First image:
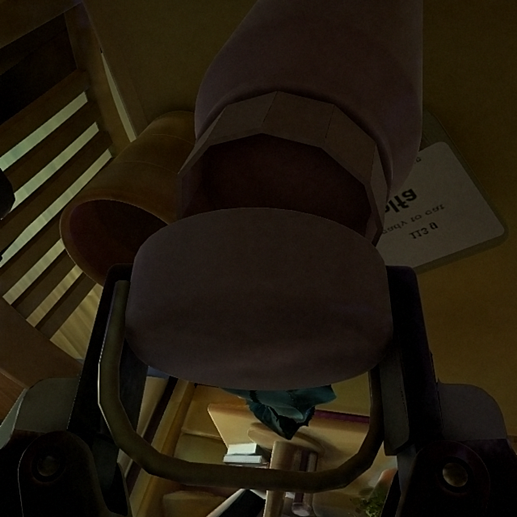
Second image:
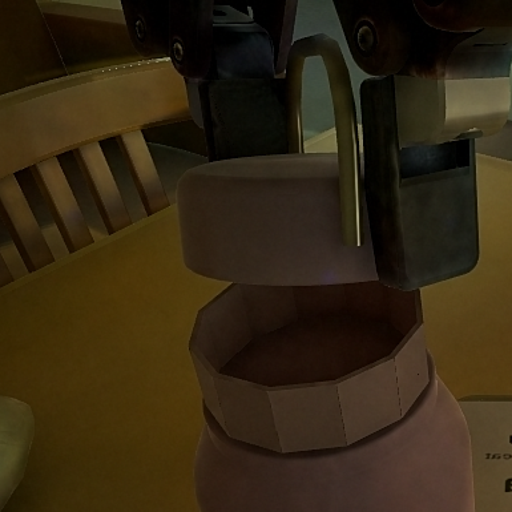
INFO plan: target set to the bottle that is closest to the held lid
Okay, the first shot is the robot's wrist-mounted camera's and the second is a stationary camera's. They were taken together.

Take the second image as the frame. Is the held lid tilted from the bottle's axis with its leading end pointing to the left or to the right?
Left

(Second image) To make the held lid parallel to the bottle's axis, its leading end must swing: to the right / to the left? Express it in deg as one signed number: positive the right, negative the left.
+6

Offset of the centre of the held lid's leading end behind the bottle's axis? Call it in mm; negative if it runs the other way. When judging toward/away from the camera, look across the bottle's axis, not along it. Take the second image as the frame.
+3.0

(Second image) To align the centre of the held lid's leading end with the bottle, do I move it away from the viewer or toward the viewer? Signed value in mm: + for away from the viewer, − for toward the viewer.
-3.0

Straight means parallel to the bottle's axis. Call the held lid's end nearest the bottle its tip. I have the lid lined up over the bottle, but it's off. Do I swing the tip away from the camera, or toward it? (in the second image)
Away from the camera.

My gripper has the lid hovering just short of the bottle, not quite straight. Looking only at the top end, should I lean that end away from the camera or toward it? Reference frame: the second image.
Toward the camera.
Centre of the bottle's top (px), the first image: (274, 223)
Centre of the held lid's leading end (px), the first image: (259, 280)
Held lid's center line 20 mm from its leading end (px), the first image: (256, 360)
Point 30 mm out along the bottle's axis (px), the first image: (242, 315)
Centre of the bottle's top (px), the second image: (308, 316)
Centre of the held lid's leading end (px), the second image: (324, 253)
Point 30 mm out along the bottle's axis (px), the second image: (285, 196)
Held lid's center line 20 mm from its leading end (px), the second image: (318, 162)
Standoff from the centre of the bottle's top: 13.7 mm
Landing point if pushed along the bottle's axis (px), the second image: (333, 304)
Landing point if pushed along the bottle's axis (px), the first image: (271, 242)
